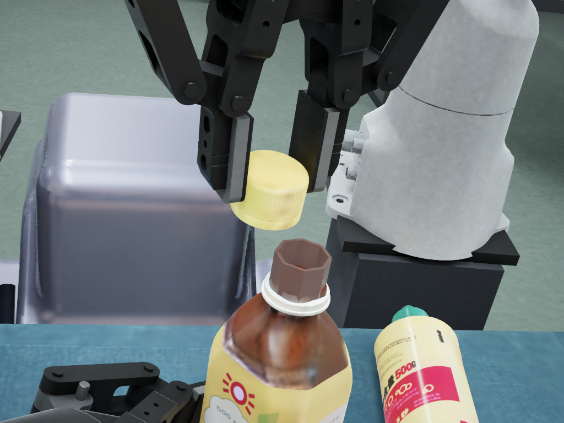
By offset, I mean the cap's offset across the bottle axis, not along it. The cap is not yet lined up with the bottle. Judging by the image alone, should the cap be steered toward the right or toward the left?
Toward the right
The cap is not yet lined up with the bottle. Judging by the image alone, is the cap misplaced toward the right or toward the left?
Toward the left
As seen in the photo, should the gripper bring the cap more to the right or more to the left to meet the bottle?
It should bring it more to the right.
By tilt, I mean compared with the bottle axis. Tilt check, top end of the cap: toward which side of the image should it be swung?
Left
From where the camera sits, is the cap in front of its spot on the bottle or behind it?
behind
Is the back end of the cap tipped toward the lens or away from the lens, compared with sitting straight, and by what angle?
Toward the lens, 5.6°
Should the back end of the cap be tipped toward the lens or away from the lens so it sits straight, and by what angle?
Away from the lens, 5.6°
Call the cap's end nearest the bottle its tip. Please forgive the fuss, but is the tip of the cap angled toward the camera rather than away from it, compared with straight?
No
